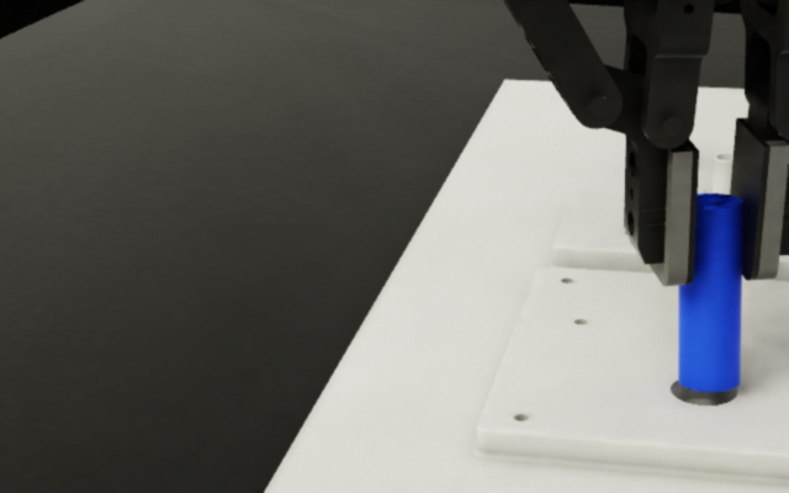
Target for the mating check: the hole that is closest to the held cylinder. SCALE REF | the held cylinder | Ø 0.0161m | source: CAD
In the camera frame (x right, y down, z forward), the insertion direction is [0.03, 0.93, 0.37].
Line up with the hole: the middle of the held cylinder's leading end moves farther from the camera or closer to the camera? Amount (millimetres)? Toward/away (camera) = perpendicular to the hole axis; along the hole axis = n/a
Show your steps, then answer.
Lower end at [709, 382], hole at [704, 389]
Gap along the axis ≈ 1.5 mm
Pushed straight in, it lands at [709, 387]
Its miss has a component of 2.3 px farther from the camera
Scale that way ≈ 1.7 px/mm
Offset = 2.3 / 1.7 = 1.4 mm
Answer: 1.4 mm closer

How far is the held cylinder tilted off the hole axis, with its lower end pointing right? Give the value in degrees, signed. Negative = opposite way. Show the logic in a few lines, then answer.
Lower end at [709, 382]
30 mm back along its center line: [710, 272]
If it were straight, that would be at [714, 277]
The difference has a component of 4.6 px left
At about 3.96 px/mm, that's 4.6 / 3.96 = 1.2 mm
Its tail end leans asin(1.2 / 30) = 2° that way, so its lower end points right
Answer: 2

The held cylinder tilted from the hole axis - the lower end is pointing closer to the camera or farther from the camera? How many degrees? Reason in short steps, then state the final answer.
If it were straight, the held cylinder would be seen about 64° from end-on
It's seen about 71° from end-on
Its tail end leans 71 - 64 = 7° farther from the camera, so its lower end points closer to the camera
Answer: 7 deg closer

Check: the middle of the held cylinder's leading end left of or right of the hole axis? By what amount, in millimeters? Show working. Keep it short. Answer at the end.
Lower end at [709, 382], hole at [704, 389]
Gap along the axis ≈ 1.5 mm
Pushed straight in, it lands at [709, 387]
Its miss has a component of 4.8 px right
Scale that way ≈ 3.88 px/mm
Offset = 4.8 / 3.88 = 1.2 mm
Answer: 1.2 mm right

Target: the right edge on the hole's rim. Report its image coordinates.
[737, 391]
